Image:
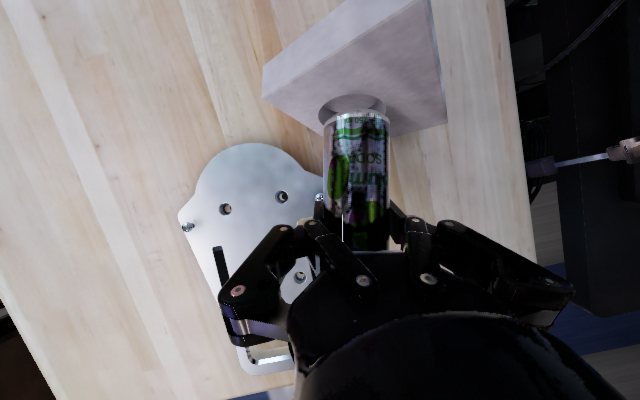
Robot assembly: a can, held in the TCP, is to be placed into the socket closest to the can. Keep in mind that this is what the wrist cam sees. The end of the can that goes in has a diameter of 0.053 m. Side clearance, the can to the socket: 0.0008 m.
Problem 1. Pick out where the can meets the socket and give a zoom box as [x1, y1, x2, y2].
[280, 10, 510, 240]
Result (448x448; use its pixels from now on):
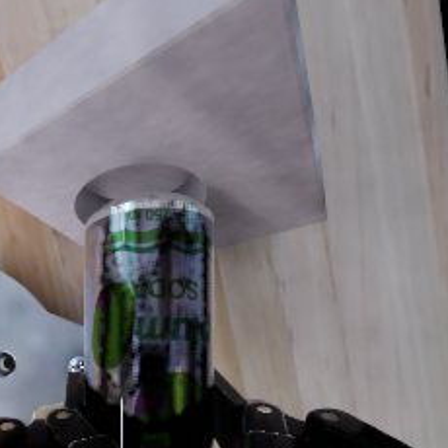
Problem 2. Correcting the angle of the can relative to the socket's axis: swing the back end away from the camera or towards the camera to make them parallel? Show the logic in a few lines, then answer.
If it were straight, the can would be seen about 60° from end-on
It's seen about 68° from end-on
Its back end leans 68 - 60 = 8° away from the camera, so its leading end points towards the camera
Final answer: towards
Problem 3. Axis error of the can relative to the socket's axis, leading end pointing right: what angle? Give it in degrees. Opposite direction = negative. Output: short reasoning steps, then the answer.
Leading end at (147, 216)
50 mm back along its center line: (147, 334)
If it were straight, that would be at (150, 332)
The difference has a component of 2.9 px left
At about 2.47 px/mm, that's 2.9 / 2.47 = 1.2 mm
Its back end leans asin(1.2 / 50) = 1° that way, so its leading end points right
Final answer: +1
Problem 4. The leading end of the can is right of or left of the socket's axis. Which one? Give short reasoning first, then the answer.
Leading end at (147, 216), socket at (138, 206)
Gap along the axis ≈ 4.8 mm
Pushed straight in, it lands at (147, 205)
Its miss has a component of 9.0 px right
Scale that way ≈ 2.4 px/mm
Offset = 9.0 / 2.4 = 3.8 mm
Final answer: right
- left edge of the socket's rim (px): (75, 212)
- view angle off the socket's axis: 59 deg
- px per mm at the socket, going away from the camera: 1.3
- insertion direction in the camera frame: [0.00, -0.99, 0.13]
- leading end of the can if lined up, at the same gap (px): (138, 217)
